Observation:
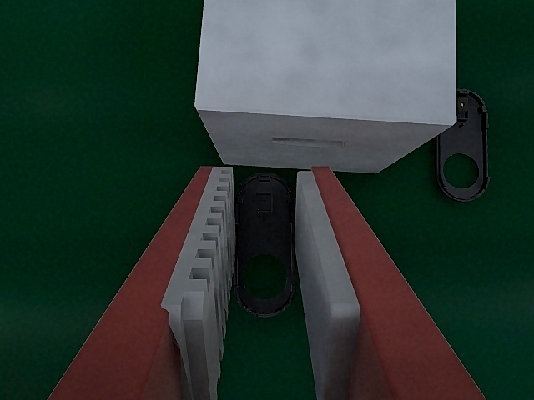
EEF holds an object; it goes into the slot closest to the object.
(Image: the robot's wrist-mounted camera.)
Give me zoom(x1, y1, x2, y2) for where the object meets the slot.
zoom(120, 90, 400, 370)
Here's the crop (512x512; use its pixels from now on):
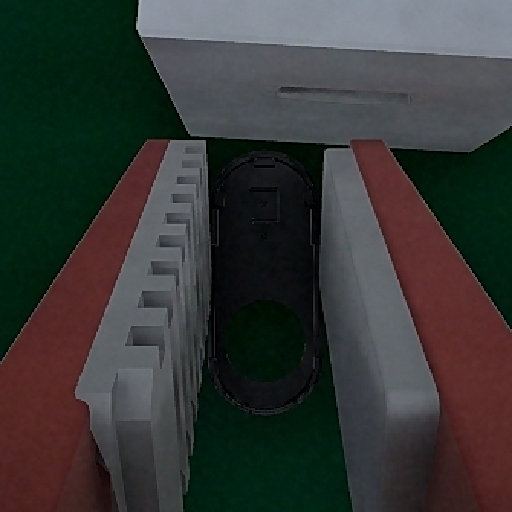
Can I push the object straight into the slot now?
No. Tilt the object's rear end 4° to the left, pivoting on its leading end. Move the object 9 mm to the right and 7 mm toward the viewer. Then guide it straight in.
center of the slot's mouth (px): [343, 96]
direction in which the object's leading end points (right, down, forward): [0.00, -0.99, 0.10]
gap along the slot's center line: 5 mm
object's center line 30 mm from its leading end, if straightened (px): [248, 393]
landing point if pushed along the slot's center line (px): [266, 109]
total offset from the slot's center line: 12 mm
